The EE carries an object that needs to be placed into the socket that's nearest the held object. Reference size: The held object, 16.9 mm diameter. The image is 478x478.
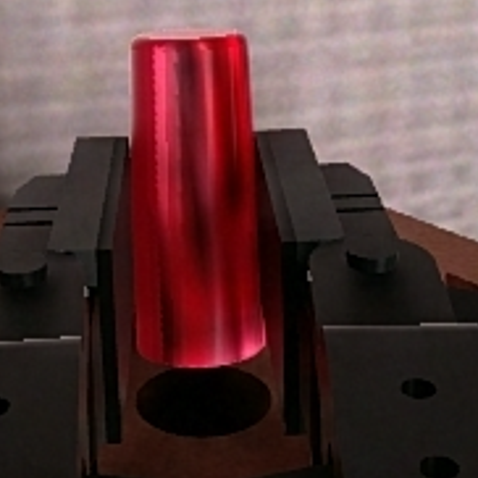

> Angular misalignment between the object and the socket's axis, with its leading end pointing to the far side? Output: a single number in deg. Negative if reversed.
-7
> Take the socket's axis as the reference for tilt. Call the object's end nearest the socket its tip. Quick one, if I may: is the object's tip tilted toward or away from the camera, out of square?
Toward
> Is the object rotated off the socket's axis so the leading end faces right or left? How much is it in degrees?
Right, 1°
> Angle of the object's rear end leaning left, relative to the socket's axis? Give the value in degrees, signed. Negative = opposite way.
1
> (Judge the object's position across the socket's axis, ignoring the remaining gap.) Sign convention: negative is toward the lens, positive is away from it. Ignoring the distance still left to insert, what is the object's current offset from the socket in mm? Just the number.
2.2
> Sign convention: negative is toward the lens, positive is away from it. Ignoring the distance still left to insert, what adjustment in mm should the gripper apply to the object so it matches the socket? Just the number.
-2.2
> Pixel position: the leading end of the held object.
(201, 343)
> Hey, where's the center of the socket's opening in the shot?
(203, 398)
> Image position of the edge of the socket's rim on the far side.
(202, 364)
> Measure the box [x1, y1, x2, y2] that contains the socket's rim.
[135, 364, 272, 437]
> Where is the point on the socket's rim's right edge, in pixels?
(272, 397)
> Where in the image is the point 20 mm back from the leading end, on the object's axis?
(195, 194)
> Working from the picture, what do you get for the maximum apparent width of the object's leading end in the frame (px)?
128 px
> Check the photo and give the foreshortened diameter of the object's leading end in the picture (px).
47 px
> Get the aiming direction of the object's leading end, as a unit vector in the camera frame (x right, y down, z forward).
[0.04, 1.00, 0.08]
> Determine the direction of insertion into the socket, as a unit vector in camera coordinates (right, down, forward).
[0.02, 0.98, 0.21]
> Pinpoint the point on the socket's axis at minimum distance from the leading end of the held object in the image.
(202, 351)
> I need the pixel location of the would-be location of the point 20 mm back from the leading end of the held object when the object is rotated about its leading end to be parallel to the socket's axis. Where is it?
(198, 200)
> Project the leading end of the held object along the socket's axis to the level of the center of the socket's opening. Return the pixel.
(202, 390)
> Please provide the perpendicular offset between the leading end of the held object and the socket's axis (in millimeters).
2.2 mm
